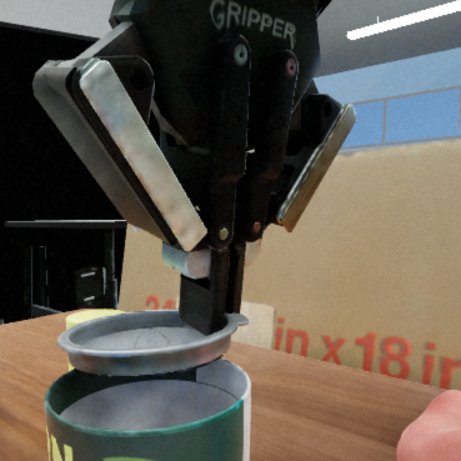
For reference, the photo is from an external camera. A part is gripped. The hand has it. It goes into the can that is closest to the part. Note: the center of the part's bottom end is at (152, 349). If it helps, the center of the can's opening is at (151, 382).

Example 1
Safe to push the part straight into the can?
No. Shift the part 24.4 mm to the near side. Then slide it straight in.
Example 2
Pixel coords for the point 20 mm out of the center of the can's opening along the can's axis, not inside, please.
(150, 322)
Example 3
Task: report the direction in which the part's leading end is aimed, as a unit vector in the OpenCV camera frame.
[0.03, 0.99, 0.13]
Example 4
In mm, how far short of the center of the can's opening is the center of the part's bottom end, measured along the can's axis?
3.1 mm
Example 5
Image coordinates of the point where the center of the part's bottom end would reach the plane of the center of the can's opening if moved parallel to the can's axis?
(152, 357)
